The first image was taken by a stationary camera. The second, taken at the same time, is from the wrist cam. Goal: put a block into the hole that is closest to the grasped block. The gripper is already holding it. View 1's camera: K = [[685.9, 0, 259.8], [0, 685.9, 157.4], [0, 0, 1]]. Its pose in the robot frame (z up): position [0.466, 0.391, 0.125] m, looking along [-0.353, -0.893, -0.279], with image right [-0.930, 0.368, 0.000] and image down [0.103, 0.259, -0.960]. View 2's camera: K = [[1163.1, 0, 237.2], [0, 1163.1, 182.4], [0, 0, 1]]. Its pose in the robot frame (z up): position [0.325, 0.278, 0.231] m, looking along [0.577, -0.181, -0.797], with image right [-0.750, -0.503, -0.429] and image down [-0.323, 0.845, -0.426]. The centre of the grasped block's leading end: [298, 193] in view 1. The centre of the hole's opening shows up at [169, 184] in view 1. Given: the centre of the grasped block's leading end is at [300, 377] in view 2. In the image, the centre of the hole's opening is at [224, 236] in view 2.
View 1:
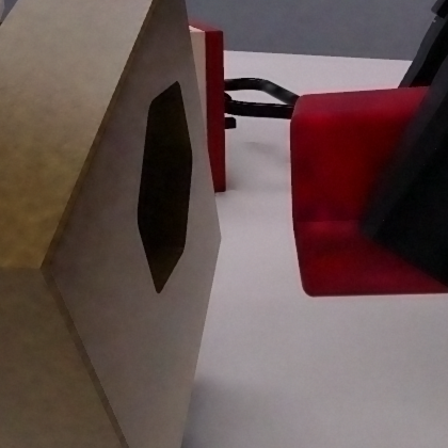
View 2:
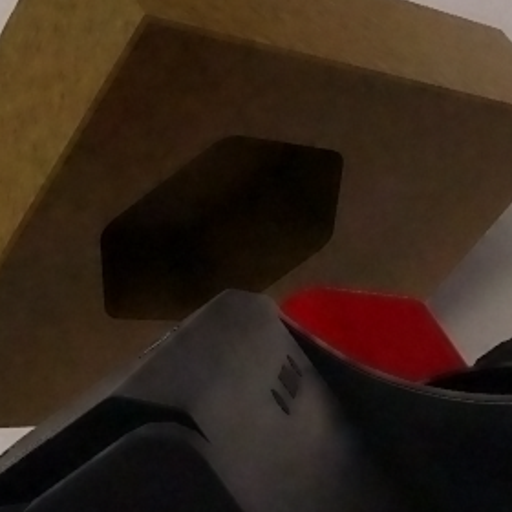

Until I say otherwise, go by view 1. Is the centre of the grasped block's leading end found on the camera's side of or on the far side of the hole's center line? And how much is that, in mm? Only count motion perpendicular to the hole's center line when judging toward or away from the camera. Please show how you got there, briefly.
View 1: leading end at [298, 193], hole at [169, 184]
View 2: leading end at [300, 377], hole at [224, 236]
Let g be the gap along the axis, d the offset away from view 1's camera, and s the offset downward in view 1
s ≈ 0.8 mm
In view 1 it looks 27.2 mm out along the axis: 0.97 g + 0.25 d = 27.2
In view 2 it looks -0.5 mm across the axis (right is positive): 0.99 d - 0.14 s = -0.5
Solving: g = 28.1 mm, d = -0.4 mm
Answer: Camera's side, 0.4 mm
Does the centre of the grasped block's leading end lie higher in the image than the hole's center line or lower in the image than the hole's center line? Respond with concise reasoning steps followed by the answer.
Leading end at [298, 193], hole at [169, 184]
Gap along the axis ≈ 28.1 mm
Pushed straight in, it lands at [168, 188]
Its miss has a component of 3.8 px down in the image
Scale that way ≈ 4.64 px/mm
Offset = 3.8 / 4.64 = 0.8 mm
Answer: Lower
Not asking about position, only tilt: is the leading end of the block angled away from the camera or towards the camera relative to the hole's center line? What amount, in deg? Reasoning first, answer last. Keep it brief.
If it were straight, the block would be seen about 86° from end-on
It's seen about 85° from end-on
Its tail end leans 86 - 85 = 1° towards the camera, so its leading end points away from the camera
Answer: Away, 1°
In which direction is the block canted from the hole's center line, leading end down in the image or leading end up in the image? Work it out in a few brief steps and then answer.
Leading end at [298, 193]
10 mm back along its center line: [346, 191]
If it were straight, that would be at [346, 195]
The difference has a component of 4.2 px up in the image
At about 4.8 px/mm, that's 4.2 / 4.8 = 0.9 mm
Its tail end leans asin(0.9 / 10) = 5° that way, so its leading end points down in the image
Answer: Down
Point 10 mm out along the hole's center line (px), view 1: [214, 186]
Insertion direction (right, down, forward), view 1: [-0.99, -0.03, 0.12]
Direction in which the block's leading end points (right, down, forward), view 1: [-0.99, 0.05, 0.13]
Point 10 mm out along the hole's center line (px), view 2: [250, 282]
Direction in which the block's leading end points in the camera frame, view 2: [-0.39, -0.64, 0.66]
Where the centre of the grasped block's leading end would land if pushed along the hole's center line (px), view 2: [223, 240]
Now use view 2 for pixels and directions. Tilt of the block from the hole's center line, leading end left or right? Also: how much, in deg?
0°
